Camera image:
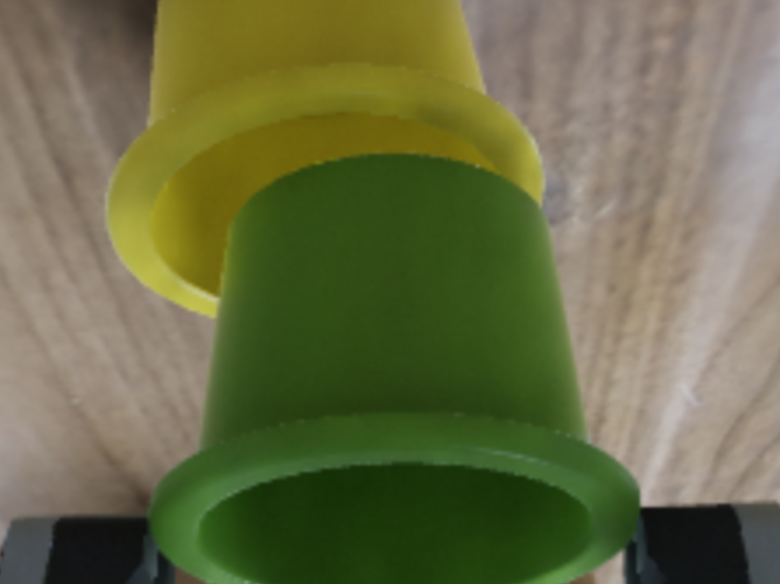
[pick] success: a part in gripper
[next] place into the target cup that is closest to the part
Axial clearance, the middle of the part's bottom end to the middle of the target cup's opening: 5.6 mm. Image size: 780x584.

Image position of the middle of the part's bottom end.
[389, 246]
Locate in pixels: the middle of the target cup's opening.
[329, 226]
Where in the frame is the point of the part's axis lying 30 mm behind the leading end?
[394, 483]
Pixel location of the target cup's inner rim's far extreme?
[342, 312]
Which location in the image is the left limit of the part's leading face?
[228, 252]
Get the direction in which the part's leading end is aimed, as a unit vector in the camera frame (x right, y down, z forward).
[-0.02, -0.81, 0.59]
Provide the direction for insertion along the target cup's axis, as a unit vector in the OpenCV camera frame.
[-0.11, -0.80, 0.58]
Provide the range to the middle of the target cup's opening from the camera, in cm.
15.5 cm
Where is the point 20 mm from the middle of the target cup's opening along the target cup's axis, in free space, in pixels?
[344, 369]
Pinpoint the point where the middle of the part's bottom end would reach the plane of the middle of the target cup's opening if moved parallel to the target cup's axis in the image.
[384, 207]
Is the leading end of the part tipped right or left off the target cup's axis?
right
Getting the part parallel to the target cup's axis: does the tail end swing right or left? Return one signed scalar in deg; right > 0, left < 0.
5
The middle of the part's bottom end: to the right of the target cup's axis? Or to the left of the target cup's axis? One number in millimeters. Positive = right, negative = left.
7.0
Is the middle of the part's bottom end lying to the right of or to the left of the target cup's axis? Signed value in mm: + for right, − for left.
7.0
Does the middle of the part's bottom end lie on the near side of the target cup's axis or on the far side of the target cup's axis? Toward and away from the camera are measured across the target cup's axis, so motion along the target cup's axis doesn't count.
near side
